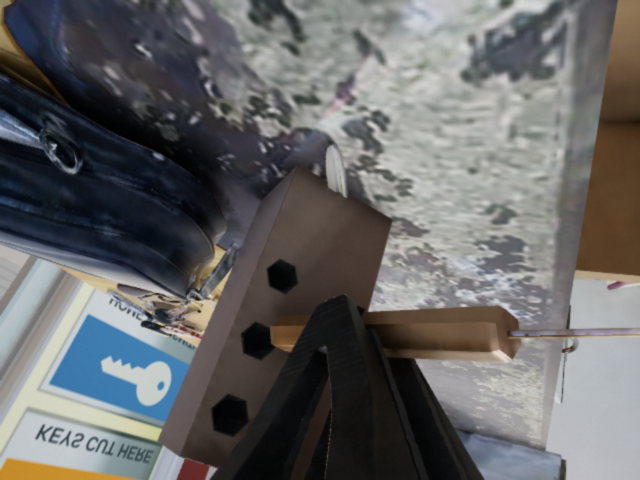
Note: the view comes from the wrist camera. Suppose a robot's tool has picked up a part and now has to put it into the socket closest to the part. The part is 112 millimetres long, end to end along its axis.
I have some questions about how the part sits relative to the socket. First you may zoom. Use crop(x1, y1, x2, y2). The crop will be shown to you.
crop(210, 280, 310, 380)
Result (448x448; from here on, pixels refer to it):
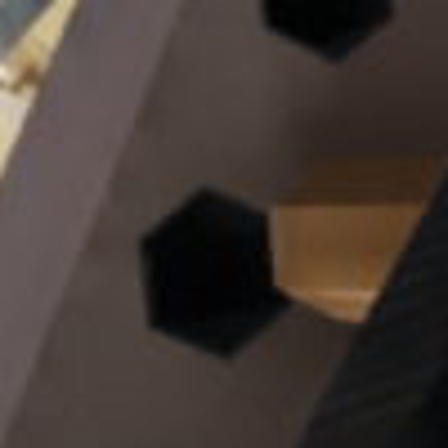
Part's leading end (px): (320, 240)
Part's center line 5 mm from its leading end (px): (359, 240)
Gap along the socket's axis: 9.2 mm
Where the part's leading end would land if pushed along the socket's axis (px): (273, 251)

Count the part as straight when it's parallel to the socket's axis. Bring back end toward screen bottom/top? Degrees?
Toward screen top, 7°

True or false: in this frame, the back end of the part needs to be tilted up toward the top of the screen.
True

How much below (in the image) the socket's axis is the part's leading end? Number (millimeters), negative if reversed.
-0.5

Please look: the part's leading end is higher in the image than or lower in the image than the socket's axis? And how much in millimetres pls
Higher, 0.5 mm

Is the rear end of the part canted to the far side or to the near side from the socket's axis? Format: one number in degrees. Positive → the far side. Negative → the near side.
+10

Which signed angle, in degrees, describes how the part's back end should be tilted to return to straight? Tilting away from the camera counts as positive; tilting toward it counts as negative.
-10°

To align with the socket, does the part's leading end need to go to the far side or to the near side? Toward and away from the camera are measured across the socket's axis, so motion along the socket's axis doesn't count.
Near side

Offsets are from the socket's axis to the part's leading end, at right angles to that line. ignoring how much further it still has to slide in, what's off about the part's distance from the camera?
it's too far
